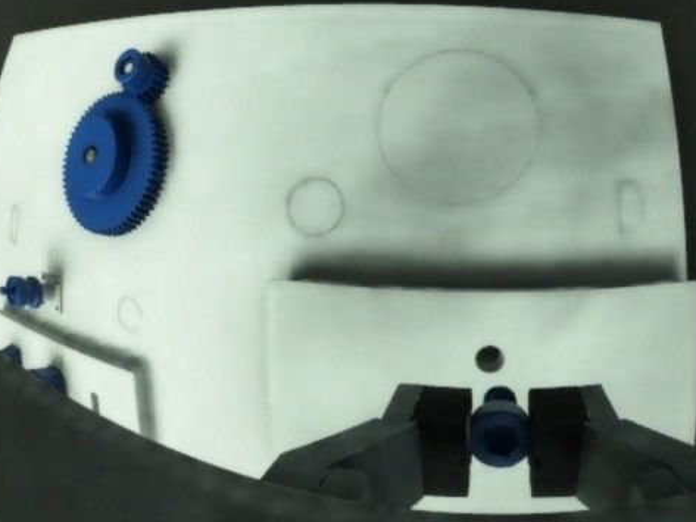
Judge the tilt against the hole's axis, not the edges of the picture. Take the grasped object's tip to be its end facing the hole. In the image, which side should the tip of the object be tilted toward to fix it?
Left

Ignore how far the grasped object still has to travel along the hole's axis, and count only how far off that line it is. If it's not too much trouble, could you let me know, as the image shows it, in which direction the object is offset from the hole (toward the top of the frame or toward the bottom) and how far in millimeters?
Toward the bottom of the frame, 4.1 mm

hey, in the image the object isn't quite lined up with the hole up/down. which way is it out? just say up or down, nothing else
down
